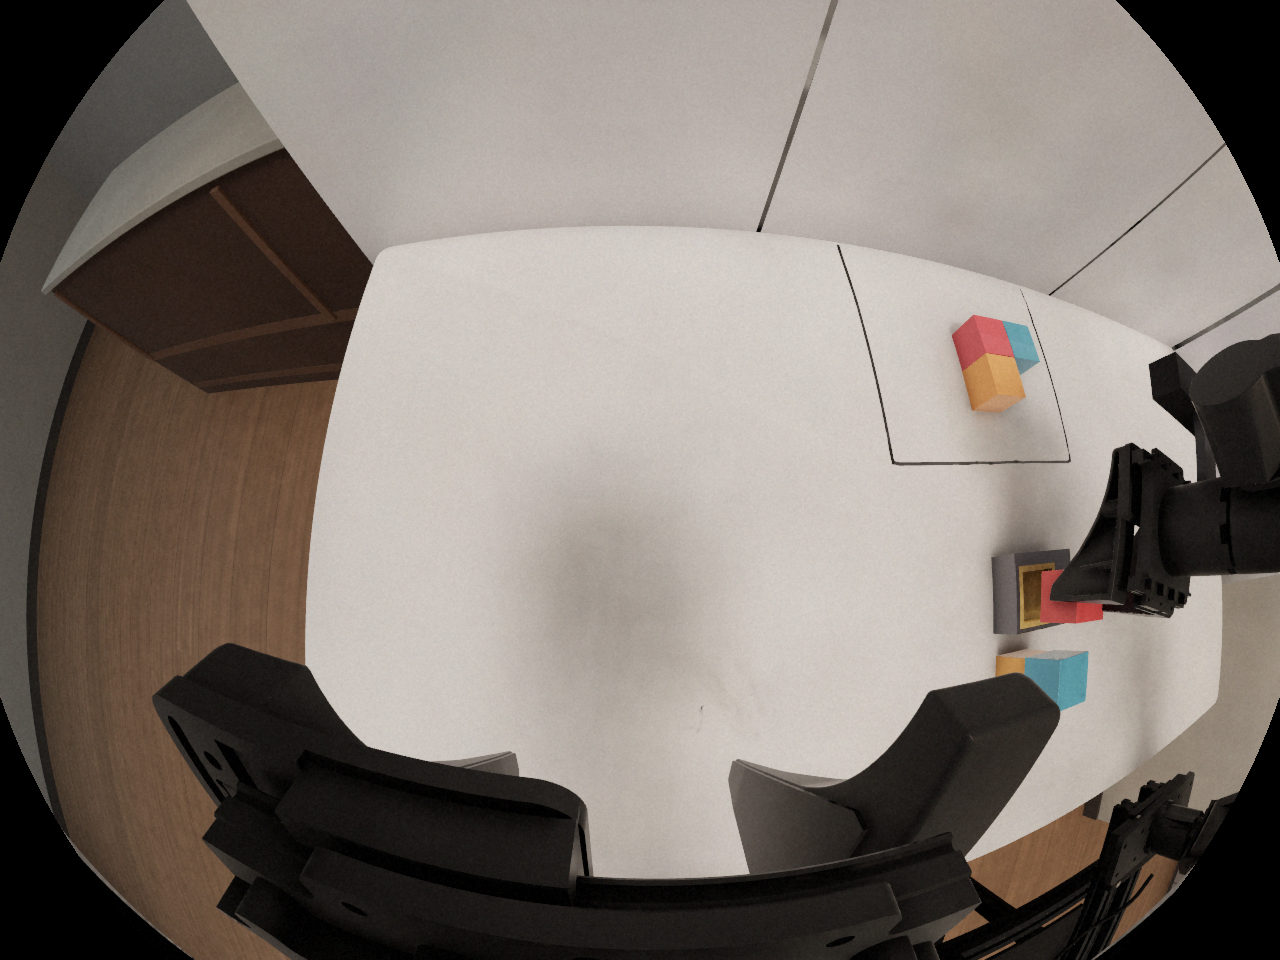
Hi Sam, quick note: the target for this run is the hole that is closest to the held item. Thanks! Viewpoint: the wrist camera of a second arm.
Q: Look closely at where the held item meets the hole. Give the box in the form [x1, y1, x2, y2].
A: [960, 520, 1080, 640]
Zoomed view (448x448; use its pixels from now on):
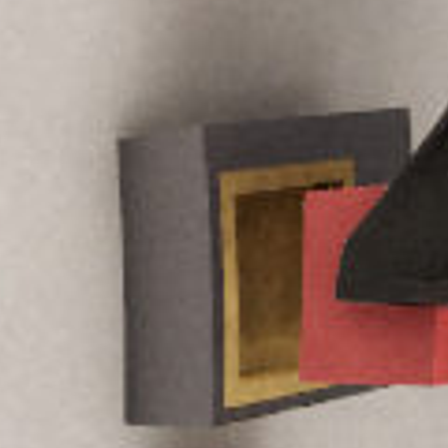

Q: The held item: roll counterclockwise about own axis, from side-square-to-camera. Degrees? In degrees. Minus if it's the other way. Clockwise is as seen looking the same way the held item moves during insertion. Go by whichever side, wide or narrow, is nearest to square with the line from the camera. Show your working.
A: Across its leading end, its midline runs from [352, 375] to [357, 190]
Square to the camera, that would run from [350, 376] to [358, 190]
So it's rolled about 1° counterclockwise
So: 1

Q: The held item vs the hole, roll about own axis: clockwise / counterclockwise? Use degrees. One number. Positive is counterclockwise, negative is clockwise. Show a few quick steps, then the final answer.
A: Across its leading end, its midline runs from [352, 375] to [357, 190]
Matched to the hole, that would run from [355, 375] to [354, 190]
So it's rolled about 3° clockwise
So: -3

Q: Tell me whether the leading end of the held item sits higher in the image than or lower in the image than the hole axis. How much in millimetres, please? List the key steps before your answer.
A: Leading end at [356, 283], hole at [294, 279]
Gap along the axis ≈ 20.0 mm
Pushed straight in, it lands at [294, 288]
Its miss has a component of 8.7 px down in the image
Scale that way ≈ 4.46 px/mm
Offset = 8.7 / 4.46 = 2.0 mm
So: lower, 2.0 mm
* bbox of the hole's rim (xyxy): [233, 179, 349, 384]
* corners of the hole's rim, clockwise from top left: [233, 192], [343, 179], [349, 361], [238, 384]
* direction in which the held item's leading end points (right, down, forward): [0.00, 0.21, 0.98]
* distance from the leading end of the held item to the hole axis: 2.0 mm
